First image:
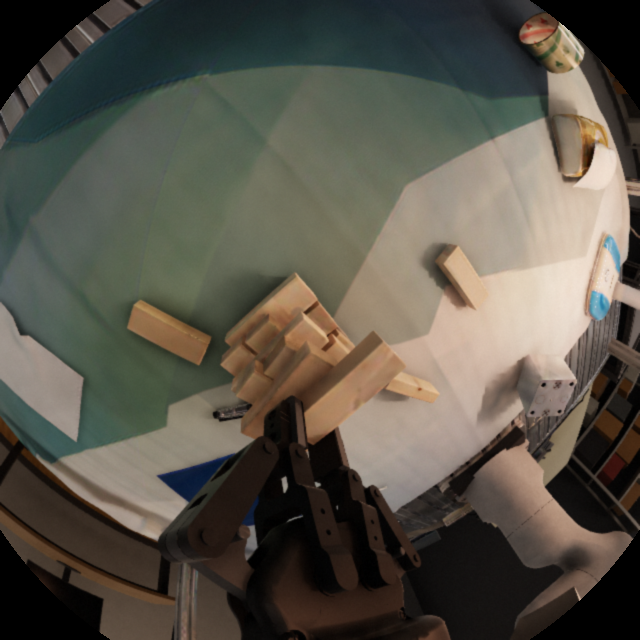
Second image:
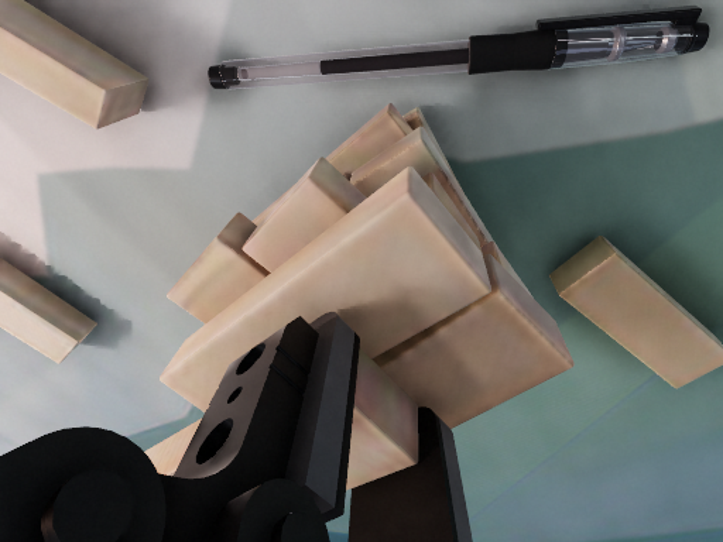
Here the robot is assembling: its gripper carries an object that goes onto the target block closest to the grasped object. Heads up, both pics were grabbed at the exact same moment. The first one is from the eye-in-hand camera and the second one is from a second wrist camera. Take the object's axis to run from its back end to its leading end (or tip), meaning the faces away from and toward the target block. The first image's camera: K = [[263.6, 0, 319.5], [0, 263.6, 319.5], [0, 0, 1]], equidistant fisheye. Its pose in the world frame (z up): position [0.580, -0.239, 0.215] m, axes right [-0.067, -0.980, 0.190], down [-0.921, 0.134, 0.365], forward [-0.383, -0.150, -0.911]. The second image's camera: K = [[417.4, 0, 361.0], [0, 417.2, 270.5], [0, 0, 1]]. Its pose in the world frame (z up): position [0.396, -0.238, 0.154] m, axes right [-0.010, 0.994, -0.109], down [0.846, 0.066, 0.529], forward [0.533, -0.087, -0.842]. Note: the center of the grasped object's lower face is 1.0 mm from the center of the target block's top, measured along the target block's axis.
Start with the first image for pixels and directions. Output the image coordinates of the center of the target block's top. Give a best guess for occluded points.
(322, 422)
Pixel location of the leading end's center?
(338, 385)
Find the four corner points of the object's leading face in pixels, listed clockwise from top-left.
(281, 412), (373, 329), (396, 354), (309, 429)
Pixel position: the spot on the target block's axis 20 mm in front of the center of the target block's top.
(329, 444)
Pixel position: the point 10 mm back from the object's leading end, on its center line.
(343, 395)
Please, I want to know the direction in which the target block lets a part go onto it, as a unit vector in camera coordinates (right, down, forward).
[-0.19, -0.37, 0.91]
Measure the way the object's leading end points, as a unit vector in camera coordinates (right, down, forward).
[-0.19, -0.37, 0.91]
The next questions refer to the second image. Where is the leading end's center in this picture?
(264, 431)
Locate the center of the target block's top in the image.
(302, 342)
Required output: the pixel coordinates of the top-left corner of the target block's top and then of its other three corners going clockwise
(154, 379), (410, 188), (497, 293), (236, 438)
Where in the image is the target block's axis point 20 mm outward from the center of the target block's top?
(275, 422)
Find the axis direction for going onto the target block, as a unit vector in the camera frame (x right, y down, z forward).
[0.11, -0.53, 0.84]
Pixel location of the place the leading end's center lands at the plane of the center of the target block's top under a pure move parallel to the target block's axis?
(265, 427)
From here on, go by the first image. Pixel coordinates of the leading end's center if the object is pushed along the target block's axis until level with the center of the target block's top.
(338, 384)
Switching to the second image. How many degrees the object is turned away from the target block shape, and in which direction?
2° clockwise
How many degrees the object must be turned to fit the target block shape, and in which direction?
2° counterclockwise
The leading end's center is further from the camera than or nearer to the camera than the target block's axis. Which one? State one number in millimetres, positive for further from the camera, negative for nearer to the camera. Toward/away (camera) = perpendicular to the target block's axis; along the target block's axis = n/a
31
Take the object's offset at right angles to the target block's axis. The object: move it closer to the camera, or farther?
Closer
